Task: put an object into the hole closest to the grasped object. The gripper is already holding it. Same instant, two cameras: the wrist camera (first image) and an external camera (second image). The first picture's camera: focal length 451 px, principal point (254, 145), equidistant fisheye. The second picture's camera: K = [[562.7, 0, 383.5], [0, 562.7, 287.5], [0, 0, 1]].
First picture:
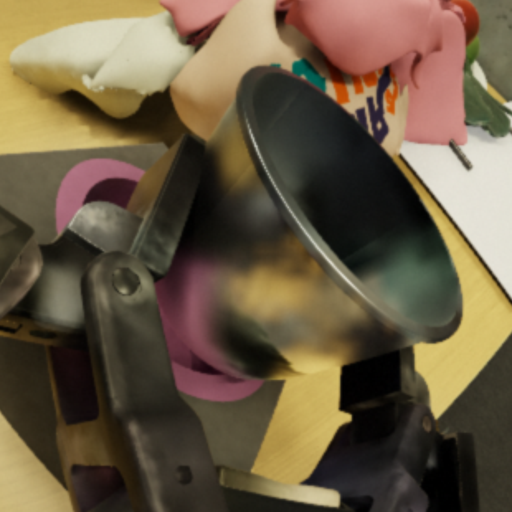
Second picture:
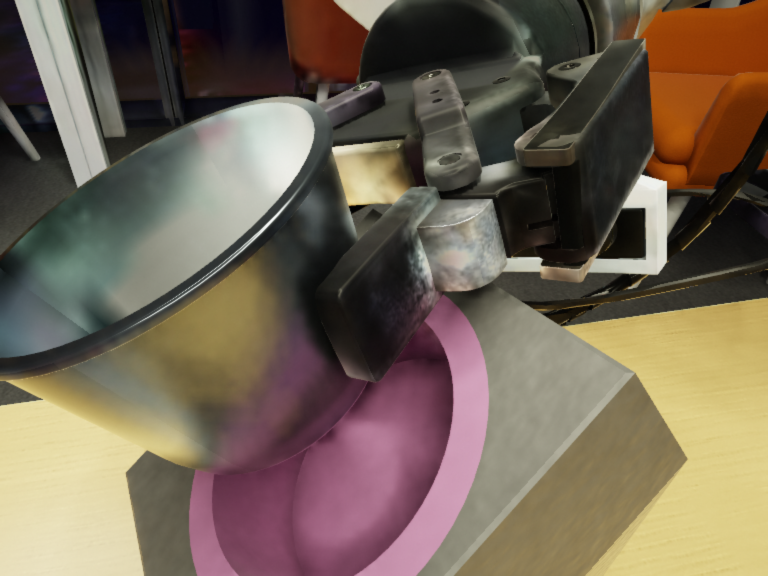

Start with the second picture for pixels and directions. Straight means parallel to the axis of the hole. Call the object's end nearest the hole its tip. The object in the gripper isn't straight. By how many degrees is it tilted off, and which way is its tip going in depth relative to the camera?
4°, tip away from the camera
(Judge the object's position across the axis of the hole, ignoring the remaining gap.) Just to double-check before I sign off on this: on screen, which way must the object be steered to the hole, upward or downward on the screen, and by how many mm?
Downward, 5 mm
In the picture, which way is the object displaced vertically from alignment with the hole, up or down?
Up
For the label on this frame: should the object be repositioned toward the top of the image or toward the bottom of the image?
Bottom
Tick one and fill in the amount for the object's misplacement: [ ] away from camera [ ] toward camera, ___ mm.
Away from camera, 14 mm
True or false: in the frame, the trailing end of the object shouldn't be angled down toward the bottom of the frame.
False
